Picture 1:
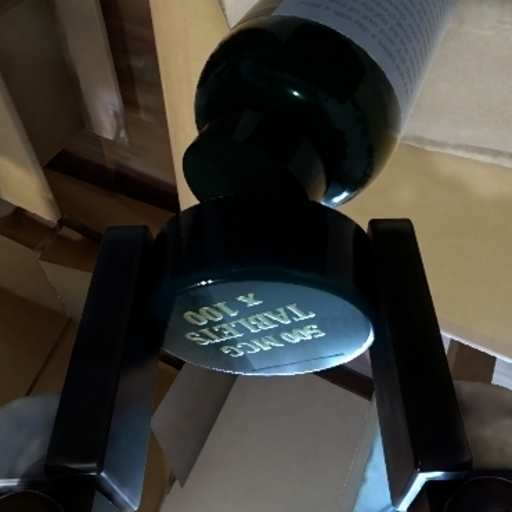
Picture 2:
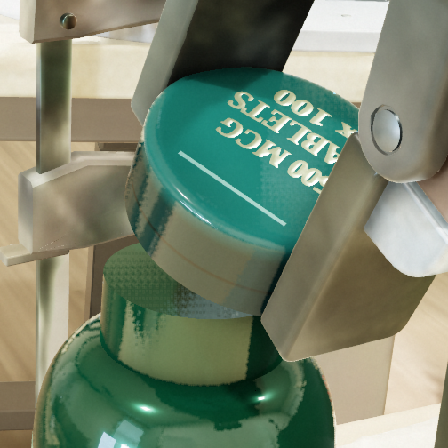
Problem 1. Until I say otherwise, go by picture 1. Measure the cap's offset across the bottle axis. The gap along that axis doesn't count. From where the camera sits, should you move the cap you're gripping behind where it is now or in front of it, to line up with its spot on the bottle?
Behind
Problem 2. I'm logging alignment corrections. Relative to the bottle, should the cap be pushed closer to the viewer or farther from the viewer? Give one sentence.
It should be pushed farther from the viewer.
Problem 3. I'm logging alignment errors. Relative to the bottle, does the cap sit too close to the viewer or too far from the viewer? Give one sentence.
It sits too close to the viewer.
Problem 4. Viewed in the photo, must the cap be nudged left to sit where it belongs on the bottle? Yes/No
Yes
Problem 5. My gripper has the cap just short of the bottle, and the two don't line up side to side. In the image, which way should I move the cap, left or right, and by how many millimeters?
Left, 9.7 mm
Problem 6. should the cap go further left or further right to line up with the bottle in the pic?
further left
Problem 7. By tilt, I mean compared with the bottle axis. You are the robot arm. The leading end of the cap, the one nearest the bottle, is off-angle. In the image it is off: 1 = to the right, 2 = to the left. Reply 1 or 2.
2
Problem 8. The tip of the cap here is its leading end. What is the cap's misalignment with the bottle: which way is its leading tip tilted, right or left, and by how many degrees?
Left, 23 degrees
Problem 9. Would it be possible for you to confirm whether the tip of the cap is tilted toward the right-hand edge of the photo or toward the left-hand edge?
It is tilted toward the left-hand edge.
